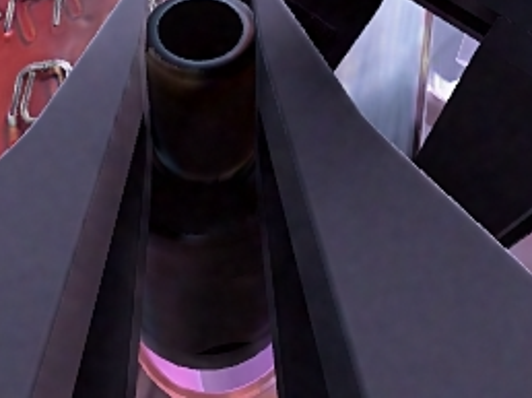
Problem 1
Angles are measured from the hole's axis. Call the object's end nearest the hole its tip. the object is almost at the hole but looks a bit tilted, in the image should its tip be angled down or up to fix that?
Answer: its tip should be angled up.
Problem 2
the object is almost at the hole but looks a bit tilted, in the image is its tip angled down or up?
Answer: its tip is angled down.
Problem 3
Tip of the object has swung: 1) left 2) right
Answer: 1
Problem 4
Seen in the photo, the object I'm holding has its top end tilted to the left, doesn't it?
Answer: No
